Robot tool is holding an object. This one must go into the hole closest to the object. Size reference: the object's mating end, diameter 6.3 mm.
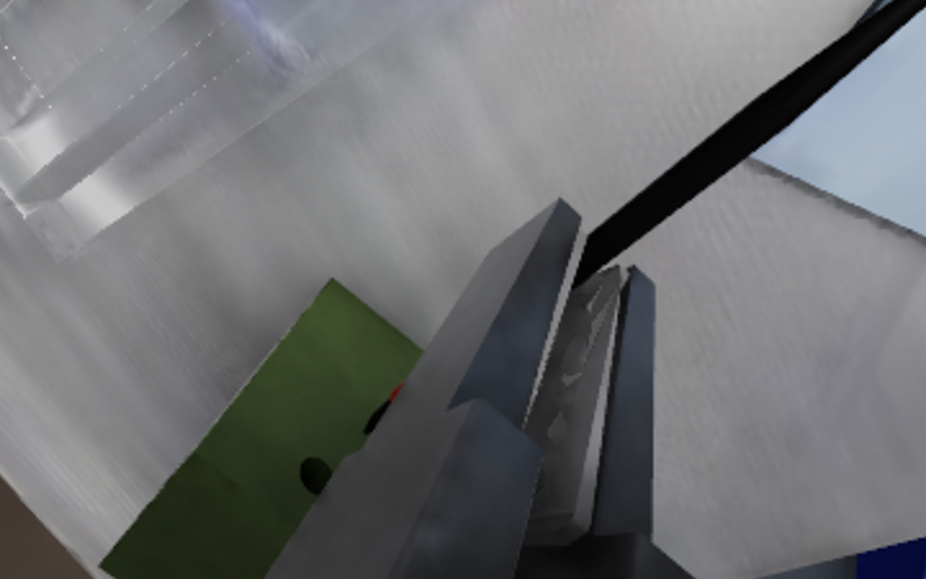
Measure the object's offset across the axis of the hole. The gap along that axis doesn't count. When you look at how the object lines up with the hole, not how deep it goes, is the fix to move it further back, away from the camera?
No
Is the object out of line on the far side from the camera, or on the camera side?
On the far side from the camera, 4.7 mm.
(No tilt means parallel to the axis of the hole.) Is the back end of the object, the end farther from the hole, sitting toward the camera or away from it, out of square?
Toward the camera
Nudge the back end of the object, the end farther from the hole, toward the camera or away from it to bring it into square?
Away from it
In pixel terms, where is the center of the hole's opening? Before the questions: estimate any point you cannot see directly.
(316, 475)
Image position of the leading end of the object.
(365, 431)
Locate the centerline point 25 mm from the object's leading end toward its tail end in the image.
(444, 370)
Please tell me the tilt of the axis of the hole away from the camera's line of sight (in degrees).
43
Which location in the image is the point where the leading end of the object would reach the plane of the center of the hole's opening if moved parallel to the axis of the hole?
(330, 465)
